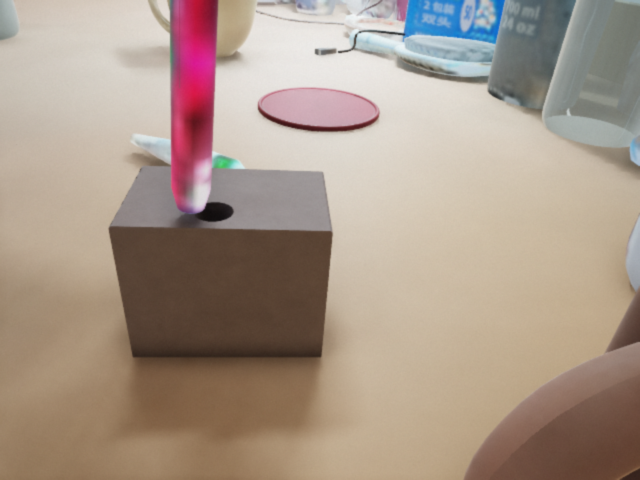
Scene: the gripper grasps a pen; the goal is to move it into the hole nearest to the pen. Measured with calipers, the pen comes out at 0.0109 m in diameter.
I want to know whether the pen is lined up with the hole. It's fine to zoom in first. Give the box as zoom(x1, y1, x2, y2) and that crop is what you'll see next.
zoom(80, 100, 260, 280)
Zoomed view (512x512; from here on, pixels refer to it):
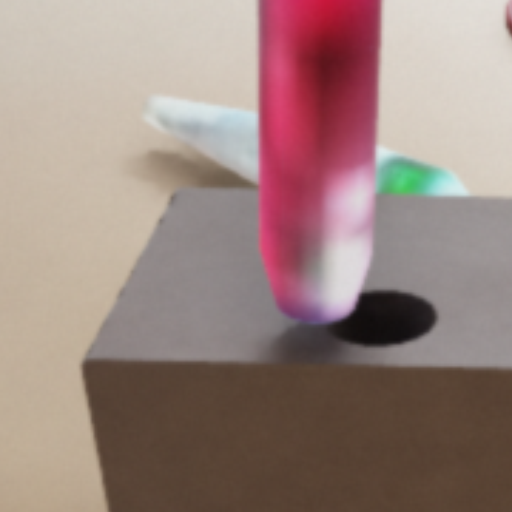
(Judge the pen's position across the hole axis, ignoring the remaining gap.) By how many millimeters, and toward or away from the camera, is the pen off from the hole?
0.9 mm toward the camera.
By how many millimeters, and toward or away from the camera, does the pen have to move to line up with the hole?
0.9 mm away from the camera.
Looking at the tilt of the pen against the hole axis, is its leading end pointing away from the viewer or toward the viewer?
Away
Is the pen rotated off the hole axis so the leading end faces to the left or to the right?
Left
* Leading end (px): x=315, y=302
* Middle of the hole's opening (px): x=380, y=317
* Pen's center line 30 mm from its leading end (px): x=320, y=21
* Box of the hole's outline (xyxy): [322, 290, 437, 346]
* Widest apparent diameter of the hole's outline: 115 px
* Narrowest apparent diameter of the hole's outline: 56 px
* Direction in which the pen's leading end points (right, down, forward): [-0.15, 0.82, 0.55]
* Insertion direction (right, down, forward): [-0.06, 0.84, 0.54]
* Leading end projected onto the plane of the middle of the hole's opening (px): x=317, y=325
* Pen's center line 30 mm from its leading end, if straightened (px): x=291, y=16
